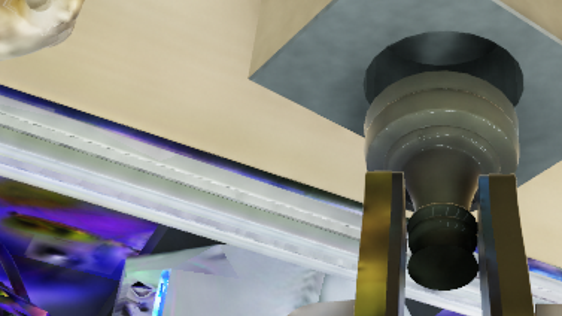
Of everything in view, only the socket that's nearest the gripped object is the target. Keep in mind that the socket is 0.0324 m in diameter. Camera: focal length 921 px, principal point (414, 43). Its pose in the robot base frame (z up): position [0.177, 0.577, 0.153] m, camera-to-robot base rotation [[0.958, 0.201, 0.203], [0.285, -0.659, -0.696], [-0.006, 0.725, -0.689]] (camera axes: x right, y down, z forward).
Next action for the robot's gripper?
Swing the gripped object's back end 9° away from the camera, pivoting on its leading end. Move the gripped object 0.7 mm right and 4.6 mm toward the camera. Then push it straight in.
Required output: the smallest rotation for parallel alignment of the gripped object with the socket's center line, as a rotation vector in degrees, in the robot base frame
[8, 3, 0]
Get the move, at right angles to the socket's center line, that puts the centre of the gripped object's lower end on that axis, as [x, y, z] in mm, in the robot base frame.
[-0.9, 4.6, 0.0]
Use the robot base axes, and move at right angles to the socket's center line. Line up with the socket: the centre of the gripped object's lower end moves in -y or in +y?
+y
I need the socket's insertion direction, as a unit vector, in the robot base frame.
[0.00, 0.00, -1.00]
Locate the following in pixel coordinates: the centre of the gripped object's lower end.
(441, 130)
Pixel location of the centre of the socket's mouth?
(443, 87)
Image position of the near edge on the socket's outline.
(442, 30)
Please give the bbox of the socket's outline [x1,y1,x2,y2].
[362, 30, 523, 136]
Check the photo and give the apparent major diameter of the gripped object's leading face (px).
155 px
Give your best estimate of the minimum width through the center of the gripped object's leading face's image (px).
113 px
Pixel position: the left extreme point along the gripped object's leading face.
(363, 131)
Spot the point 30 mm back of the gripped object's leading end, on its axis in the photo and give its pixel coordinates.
(442, 247)
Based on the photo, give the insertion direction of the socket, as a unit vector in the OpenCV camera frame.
[0.01, -0.73, 0.69]
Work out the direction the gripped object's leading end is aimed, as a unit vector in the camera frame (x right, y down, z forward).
[0.01, -0.61, 0.79]
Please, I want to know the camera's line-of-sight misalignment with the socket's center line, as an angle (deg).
49°
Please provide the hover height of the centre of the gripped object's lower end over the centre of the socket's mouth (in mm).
7.4 mm
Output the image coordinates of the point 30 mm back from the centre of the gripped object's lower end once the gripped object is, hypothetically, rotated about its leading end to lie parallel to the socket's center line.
(443, 263)
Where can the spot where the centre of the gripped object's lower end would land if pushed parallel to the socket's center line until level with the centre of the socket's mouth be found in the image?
(440, 101)
